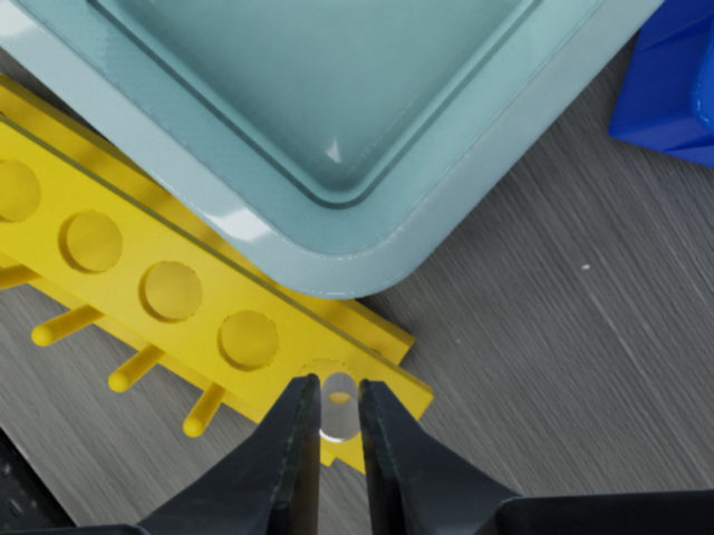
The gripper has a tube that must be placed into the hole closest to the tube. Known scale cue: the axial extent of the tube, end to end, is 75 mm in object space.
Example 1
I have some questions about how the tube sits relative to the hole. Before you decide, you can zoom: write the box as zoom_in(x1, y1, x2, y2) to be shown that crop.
zoom_in(270, 340, 430, 500)
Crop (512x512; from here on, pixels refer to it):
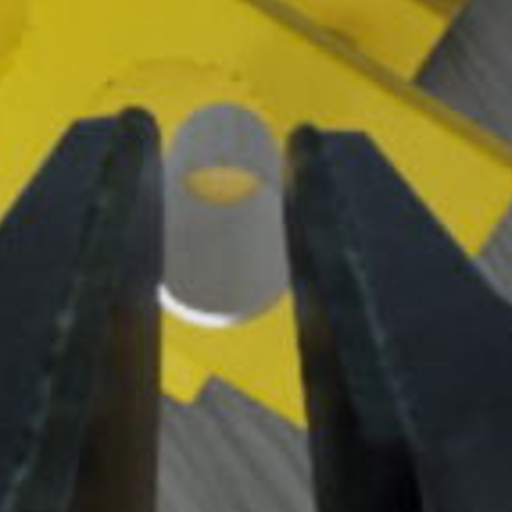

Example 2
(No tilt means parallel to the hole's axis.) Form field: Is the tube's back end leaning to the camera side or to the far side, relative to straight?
The back end leans 13° to the camera side.

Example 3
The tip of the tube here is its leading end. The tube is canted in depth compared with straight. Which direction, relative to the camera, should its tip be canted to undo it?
Toward the camera

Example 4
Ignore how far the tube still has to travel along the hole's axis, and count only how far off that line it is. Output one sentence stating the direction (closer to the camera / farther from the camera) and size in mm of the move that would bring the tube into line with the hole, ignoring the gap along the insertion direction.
Move it 2.2 mm farther from the camera.

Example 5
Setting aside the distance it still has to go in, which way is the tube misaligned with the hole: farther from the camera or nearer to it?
Nearer
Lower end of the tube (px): (223, 152)
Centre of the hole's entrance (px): (175, 156)
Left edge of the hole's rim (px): (77, 150)
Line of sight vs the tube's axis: 5°
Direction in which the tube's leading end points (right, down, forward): [-0.03, 0.11, 0.99]
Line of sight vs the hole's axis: 18°
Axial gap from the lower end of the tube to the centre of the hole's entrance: 4.6 mm
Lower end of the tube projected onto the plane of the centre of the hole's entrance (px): (223, 139)
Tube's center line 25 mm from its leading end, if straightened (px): (221, 233)
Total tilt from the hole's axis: 13°
